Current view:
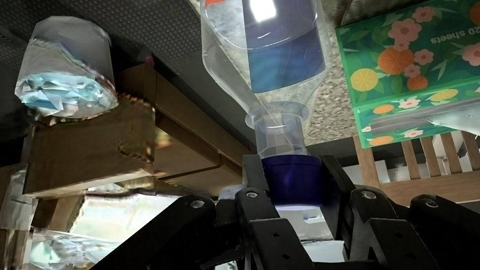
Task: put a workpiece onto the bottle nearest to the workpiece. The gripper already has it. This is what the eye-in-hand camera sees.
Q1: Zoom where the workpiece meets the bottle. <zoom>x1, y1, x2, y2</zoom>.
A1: <zoom>210, 80, 350, 220</zoom>
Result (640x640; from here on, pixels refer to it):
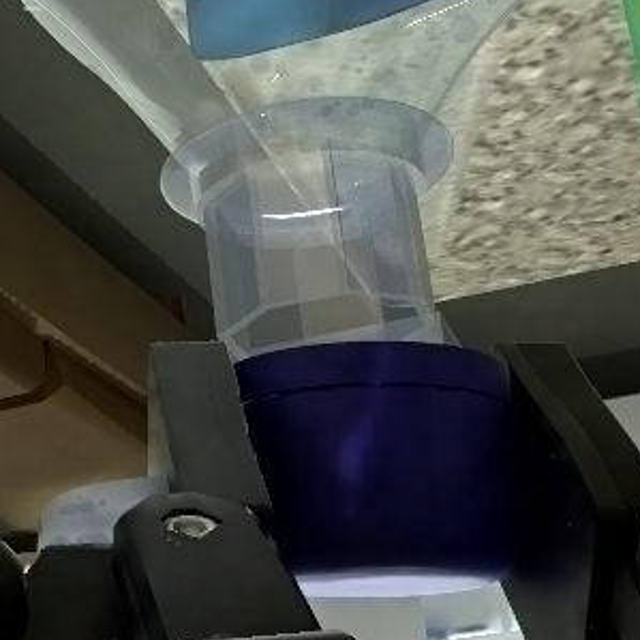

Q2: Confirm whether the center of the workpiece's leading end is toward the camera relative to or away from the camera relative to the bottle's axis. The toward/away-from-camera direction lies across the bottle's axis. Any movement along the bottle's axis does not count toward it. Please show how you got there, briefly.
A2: Leading end at (361, 377), bottle at (327, 331)
Gap along the axis ≈ 7.9 mm
Pushed straight on, it lands at (350, 303)
Its miss has a component of 24.1 px toward the camera
Scale that way ≈ 3.28 px/mm
Offset = 24.1 / 3.28 = 7.3 mm
Answer: toward

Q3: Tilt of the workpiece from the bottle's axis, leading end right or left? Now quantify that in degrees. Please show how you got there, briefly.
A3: Leading end at (361, 377)
20 mm back along its center line: (370, 578)
If it were straight, that would be at (389, 574)
The difference has a component of 19.6 px left
At about 10.44 px/mm, that's 19.6 / 10.44 = 1.9 mm
Its tail end leans asin(1.9 / 20) = 5° that way, so its leading end points right
Answer: right, 5°

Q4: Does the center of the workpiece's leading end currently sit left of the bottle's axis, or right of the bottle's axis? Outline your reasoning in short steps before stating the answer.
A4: Leading end at (361, 377), bottle at (327, 331)
Gap along the axis ≈ 7.9 mm
Pushed straight on, it lands at (350, 303)
Its miss has a component of 26.6 px right
Scale that way ≈ 9.61 px/mm
Offset = 26.6 / 9.61 = 2.8 mm
Answer: right
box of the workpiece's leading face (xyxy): [216, 340, 509, 408]
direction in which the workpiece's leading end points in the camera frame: [0.00, -0.95, 0.31]
